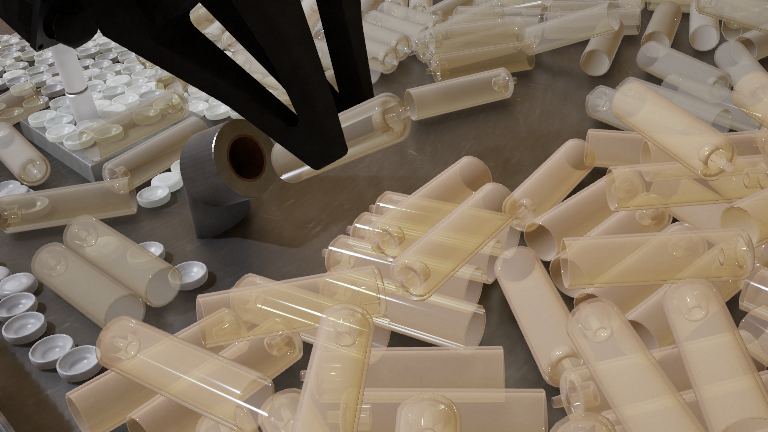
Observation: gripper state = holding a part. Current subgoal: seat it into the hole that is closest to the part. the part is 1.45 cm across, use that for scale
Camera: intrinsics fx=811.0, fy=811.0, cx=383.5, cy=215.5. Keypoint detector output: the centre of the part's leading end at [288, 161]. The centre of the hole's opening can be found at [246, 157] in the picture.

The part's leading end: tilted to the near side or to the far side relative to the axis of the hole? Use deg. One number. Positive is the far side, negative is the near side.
1
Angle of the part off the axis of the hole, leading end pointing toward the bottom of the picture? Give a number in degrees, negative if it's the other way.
4
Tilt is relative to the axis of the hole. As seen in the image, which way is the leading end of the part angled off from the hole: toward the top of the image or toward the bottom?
bottom
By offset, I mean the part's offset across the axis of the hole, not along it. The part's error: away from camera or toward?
Toward the camera.
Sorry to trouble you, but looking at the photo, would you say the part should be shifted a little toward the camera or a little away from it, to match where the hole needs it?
away
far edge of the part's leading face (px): [304, 156]
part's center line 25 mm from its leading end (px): [339, 140]
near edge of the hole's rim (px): [230, 163]
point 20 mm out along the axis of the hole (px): [283, 145]
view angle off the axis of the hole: 40 degrees
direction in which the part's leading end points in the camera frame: [-0.69, 0.21, 0.69]
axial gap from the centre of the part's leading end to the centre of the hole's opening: 26 mm
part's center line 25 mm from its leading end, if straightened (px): [342, 145]
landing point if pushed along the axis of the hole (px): [240, 176]
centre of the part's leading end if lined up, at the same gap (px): [295, 142]
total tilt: 4 degrees
